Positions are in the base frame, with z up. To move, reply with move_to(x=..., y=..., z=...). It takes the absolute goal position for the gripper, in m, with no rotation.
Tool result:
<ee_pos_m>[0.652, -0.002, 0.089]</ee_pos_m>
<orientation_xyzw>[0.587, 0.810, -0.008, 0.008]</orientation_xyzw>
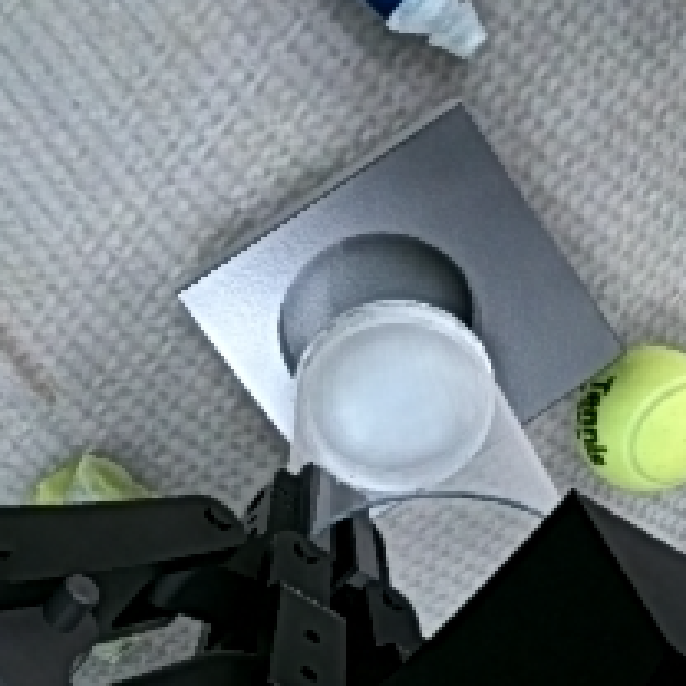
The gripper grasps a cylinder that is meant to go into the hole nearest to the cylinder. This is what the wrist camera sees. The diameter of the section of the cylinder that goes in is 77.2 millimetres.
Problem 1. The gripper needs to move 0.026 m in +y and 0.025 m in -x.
move_to(x=0.627, y=0.024, z=0.089)
